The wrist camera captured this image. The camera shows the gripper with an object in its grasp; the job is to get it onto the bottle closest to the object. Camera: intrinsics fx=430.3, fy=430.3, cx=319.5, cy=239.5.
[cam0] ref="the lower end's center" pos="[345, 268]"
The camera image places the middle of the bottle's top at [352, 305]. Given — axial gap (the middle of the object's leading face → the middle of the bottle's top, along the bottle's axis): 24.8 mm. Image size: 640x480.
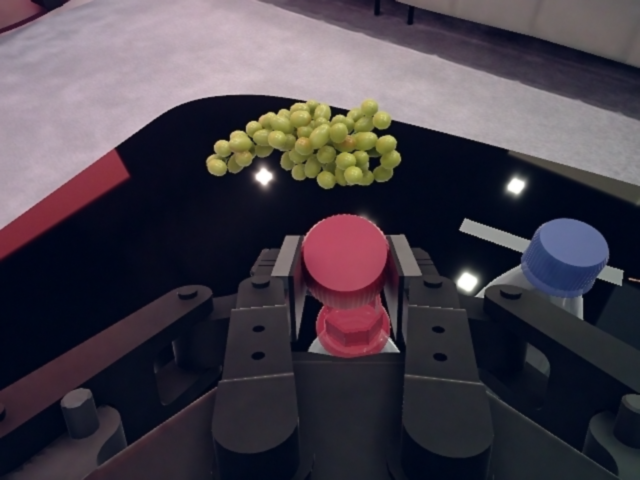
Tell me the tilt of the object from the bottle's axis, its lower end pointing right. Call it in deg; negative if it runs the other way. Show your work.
Lower end at [345, 268]
10 mm back along its center line: [345, 258]
If it were straight, that would be at [344, 251]
The difference has a component of 0.5 px right
At about 2.95 px/mm, that's 0.5 / 2.95 = 0.2 mm
Its top leans asin(0.2 / 10) = 1° that way, so its lower end points left
Answer: -1

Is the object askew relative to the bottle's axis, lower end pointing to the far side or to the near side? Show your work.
If it were straight, the object would be seen about 36° from end-on
It's seen about 20° from end-on
Its top leans 36 - 20 = 16° to the near side, so its lower end points to the far side
Answer: Far side

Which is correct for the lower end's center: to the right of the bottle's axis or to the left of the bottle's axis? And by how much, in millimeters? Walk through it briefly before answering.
Lower end at [345, 268], bottle at [352, 305]
Gap along the axis ≈ 24.8 mm
Pushed straight on, it lands at [346, 304]
Its miss has a component of 6.1 px left
Scale that way ≈ 2.49 px/mm
Offset = 6.1 / 2.49 = 2.4 mm
Answer: 2.4 mm left
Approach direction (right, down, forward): [0.07, 0.64, 0.77]
